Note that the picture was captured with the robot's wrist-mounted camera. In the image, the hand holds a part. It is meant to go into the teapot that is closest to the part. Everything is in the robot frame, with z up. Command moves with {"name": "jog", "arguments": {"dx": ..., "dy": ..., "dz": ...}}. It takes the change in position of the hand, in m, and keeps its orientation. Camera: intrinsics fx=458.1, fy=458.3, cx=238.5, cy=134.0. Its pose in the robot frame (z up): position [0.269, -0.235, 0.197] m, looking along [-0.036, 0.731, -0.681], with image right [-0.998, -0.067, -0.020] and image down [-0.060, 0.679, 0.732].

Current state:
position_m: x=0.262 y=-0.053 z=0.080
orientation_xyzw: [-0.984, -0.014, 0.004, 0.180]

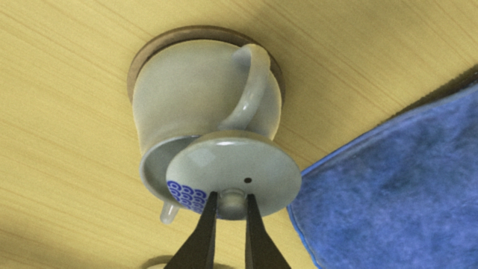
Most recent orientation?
[-0.984, -0.014, 0.004, 0.180]

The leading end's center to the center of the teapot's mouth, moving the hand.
{"name": "jog", "arguments": {"dx": 0.016, "dy": 0.013, "dz": -0.001}}

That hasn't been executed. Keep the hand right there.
{"name": "jog", "arguments": {"dx": 0.000, "dy": 0.000, "dz": 0.000}}
